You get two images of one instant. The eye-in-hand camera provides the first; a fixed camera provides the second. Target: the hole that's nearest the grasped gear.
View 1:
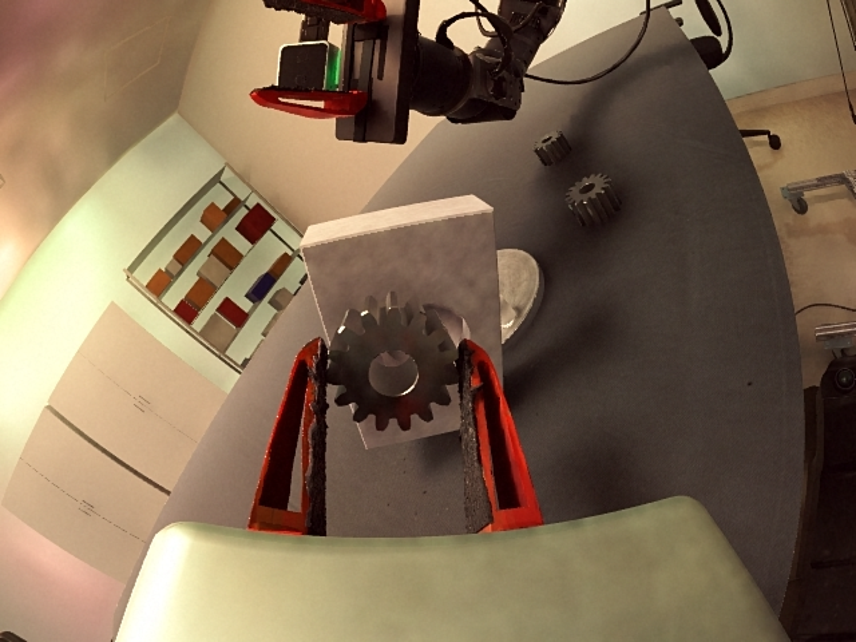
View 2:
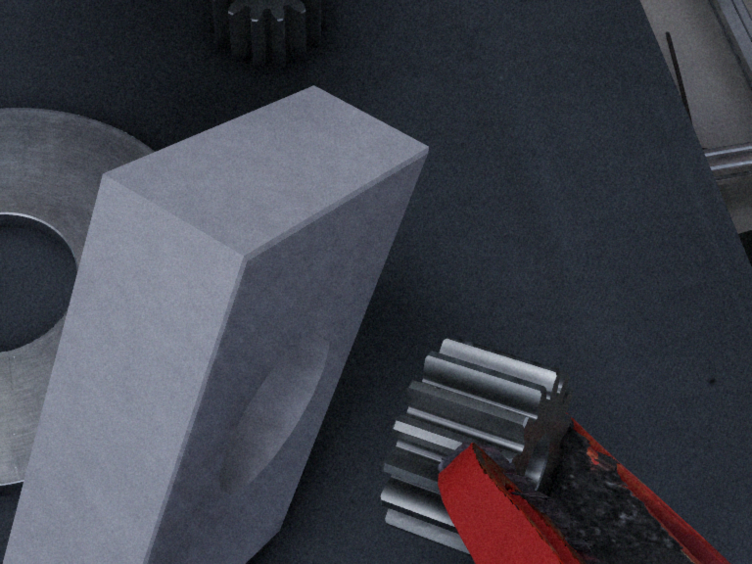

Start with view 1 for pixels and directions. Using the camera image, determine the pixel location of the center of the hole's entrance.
(425, 345)
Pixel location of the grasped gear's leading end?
(391, 347)
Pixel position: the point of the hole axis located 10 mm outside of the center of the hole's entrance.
(429, 356)
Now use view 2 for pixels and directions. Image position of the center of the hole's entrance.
(276, 412)
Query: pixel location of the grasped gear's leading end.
(425, 432)
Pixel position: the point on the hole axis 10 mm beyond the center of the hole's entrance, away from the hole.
(310, 433)
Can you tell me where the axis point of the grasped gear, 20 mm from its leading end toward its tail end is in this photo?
(513, 462)
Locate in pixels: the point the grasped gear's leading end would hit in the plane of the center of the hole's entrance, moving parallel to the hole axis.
(276, 343)
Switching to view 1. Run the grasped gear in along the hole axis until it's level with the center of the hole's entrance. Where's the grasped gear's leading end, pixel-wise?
(384, 302)
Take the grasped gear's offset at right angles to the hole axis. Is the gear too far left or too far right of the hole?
left
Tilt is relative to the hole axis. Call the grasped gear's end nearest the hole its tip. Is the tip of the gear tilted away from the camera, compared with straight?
Yes
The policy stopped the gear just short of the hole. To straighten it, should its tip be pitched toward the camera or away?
Its tip should be pitched toward the camera.
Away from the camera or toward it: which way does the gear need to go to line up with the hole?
away
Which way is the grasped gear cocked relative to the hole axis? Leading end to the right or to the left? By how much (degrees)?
0 degrees
